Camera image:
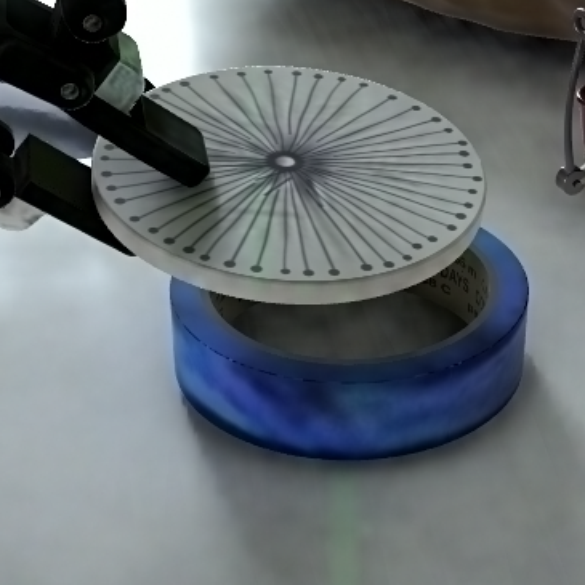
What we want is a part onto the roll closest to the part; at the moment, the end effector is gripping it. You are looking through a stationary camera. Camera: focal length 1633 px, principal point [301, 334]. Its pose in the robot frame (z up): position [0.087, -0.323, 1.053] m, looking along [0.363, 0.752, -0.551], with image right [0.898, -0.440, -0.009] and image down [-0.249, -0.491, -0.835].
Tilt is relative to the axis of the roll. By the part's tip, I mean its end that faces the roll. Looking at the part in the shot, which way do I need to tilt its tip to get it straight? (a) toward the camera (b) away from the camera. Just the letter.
a
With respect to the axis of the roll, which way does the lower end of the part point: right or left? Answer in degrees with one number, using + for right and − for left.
-5
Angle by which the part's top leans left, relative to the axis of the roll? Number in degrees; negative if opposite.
-5
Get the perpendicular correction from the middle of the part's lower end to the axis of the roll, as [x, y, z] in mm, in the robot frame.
[11.8, -12.4, 0.0]
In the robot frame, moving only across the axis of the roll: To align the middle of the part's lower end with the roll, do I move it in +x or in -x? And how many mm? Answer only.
12 mm +x
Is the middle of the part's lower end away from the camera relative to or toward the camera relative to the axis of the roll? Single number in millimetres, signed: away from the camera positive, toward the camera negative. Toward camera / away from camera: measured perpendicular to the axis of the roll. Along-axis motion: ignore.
6
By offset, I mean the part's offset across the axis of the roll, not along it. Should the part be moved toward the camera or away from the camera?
toward the camera
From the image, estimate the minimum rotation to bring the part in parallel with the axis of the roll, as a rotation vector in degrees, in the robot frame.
[-7, -2, 0]
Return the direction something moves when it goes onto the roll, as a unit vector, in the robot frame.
[0.00, 0.00, -1.00]
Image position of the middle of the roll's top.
[348, 280]
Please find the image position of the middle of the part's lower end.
[288, 188]
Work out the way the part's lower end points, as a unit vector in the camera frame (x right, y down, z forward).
[-0.07, 0.78, 0.62]
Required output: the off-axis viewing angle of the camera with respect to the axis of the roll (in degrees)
58
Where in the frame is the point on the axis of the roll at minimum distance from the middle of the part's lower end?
[349, 198]
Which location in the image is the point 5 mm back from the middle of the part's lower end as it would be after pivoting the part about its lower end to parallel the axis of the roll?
[288, 171]
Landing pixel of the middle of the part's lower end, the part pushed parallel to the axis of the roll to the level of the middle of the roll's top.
[289, 269]
